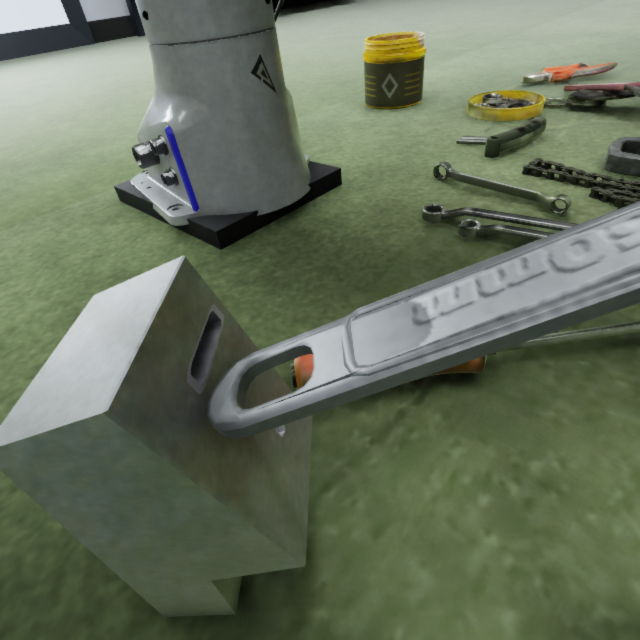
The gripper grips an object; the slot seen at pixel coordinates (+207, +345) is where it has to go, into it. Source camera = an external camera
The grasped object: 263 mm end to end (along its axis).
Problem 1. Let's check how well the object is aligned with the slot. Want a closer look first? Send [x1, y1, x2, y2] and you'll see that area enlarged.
[20, 250, 410, 640]
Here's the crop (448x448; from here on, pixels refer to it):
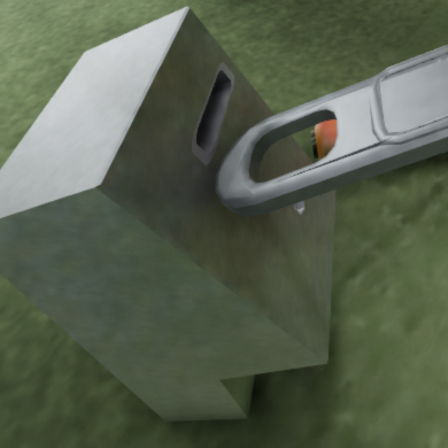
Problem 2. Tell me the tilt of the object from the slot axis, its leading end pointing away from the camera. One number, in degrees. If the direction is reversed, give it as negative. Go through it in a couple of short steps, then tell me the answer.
If it were straight, the object would be seen about 56° from end-on
It's seen about 54° from end-on
Its tail end leans 56 - 54 = 2° nearer to the camera, so its leading end points further from the camera
Answer: 2
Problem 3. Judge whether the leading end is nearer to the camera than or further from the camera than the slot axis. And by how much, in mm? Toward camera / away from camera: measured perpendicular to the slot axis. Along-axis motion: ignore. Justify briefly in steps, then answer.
Leading end at (220, 178), slot at (215, 109)
Gap along the axis ≈ 0.7 mm
Pushed straight in, it lands at (218, 179)
Its miss has a component of 18.3 px nearer to the camera
Scale that way ≈ 2.49 px/mm
Offset = 18.3 / 2.49 = 7.3 mm
Answer: 7.3 mm nearer
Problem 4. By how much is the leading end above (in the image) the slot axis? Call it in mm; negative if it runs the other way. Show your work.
Leading end at (220, 178), slot at (215, 109)
Gap along the axis ≈ 0.7 mm
Pushed straight in, it lands at (218, 179)
Its miss has a component of 67.7 px toward the bottom of the picture
Scale that way ≈ 4.29 px/mm
Offset = 67.7 / 4.29 = 15.8 mm
Answer: -15.8
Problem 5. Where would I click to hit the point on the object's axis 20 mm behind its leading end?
(296, 151)
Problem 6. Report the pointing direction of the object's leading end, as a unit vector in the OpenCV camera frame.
[-0.88, 0.36, 0.31]
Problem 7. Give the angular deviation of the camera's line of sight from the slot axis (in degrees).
57
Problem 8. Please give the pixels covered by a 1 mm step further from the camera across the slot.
2.3
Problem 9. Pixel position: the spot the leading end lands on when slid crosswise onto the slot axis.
(217, 108)
